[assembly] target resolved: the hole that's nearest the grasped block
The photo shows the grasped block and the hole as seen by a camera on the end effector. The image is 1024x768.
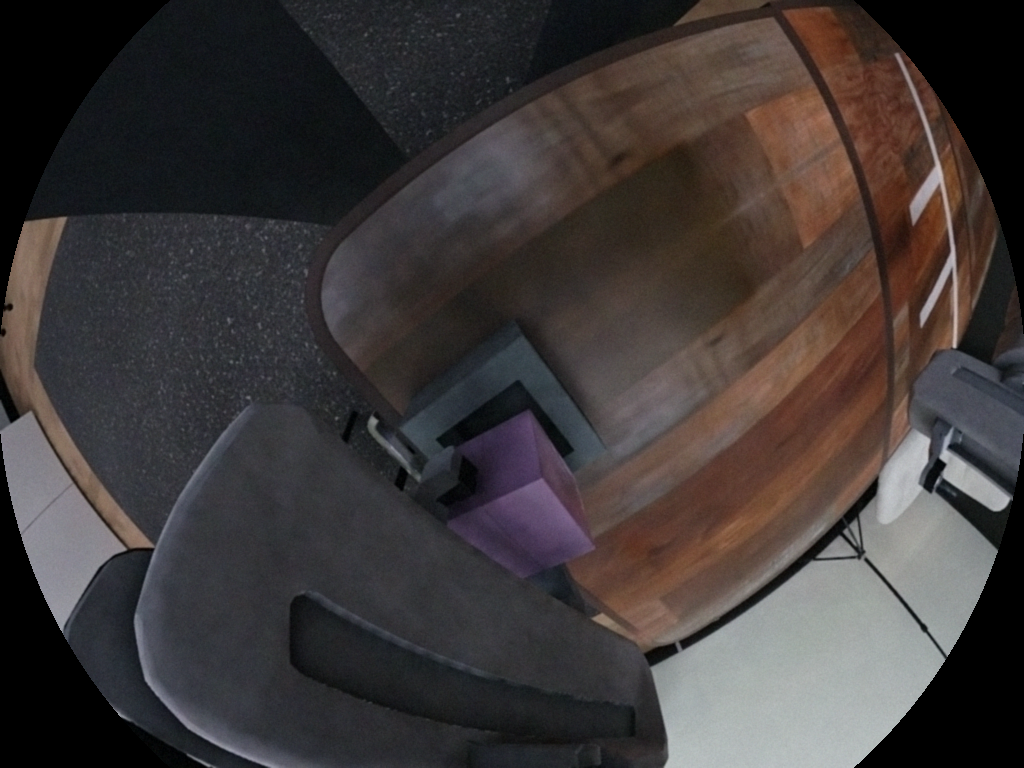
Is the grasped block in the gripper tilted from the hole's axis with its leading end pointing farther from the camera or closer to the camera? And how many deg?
closer, 3 degrees
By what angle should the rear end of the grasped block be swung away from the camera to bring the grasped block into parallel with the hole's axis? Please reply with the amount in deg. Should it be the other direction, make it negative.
-3
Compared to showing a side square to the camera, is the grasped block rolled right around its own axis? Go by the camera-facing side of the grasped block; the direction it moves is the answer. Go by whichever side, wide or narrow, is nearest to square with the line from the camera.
no
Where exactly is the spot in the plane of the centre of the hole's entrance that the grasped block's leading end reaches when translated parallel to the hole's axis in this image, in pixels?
[509, 462]
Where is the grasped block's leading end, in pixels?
[510, 467]
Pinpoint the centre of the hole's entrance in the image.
[506, 445]
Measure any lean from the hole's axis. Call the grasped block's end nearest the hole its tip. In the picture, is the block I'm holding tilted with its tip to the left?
No
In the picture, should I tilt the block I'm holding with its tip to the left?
Yes
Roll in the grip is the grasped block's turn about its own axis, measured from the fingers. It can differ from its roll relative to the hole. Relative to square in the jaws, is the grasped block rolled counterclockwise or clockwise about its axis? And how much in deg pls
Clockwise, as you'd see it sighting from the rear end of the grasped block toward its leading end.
clockwise, 8 degrees
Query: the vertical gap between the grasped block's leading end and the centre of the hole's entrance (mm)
4.7 mm
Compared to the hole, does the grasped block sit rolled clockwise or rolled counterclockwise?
clockwise
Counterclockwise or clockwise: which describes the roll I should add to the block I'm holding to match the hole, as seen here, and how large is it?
Counterclockwise, 6°.
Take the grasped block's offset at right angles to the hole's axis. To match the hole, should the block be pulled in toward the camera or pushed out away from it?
Pulled in
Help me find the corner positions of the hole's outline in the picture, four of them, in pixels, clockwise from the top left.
[435, 439], [518, 378], [574, 450], [497, 500]
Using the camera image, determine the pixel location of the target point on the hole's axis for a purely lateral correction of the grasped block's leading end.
[507, 450]
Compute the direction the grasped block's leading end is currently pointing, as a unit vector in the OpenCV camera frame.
[-0.05, -0.42, 0.91]
